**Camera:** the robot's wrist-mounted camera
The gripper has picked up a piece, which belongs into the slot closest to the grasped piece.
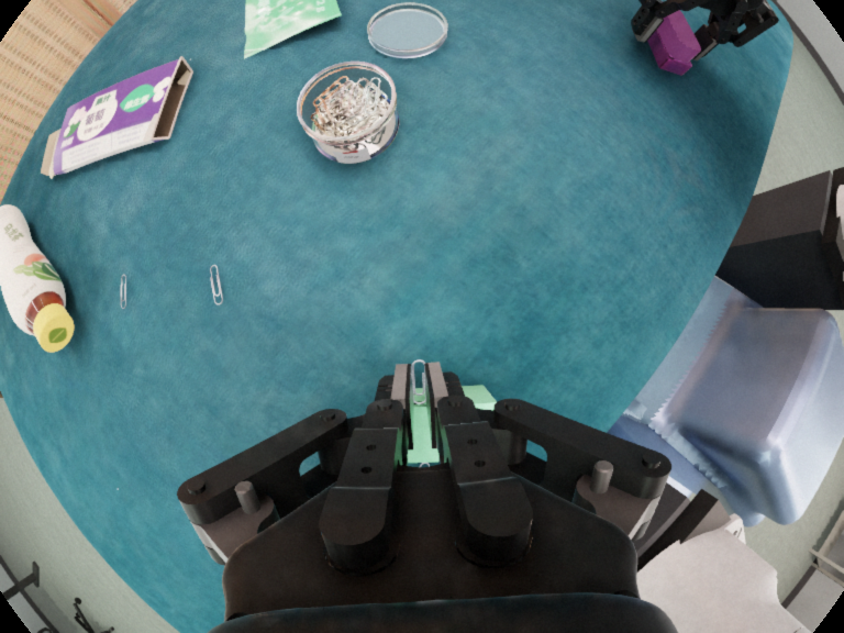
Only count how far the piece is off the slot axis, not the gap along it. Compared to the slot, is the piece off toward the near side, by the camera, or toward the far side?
Toward the near side, 8 mm.

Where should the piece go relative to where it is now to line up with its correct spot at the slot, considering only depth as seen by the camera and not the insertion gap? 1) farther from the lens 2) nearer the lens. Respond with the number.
1

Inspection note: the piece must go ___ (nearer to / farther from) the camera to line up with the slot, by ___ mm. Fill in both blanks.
Farther from, 8 mm

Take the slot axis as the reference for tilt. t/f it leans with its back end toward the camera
true

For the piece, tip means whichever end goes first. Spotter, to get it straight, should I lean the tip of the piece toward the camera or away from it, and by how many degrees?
Toward the camera, 32°

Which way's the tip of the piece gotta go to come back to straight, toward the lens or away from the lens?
Toward

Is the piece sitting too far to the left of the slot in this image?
Yes

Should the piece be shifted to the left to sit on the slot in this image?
No

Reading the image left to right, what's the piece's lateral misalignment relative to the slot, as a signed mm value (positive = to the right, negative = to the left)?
-2 mm
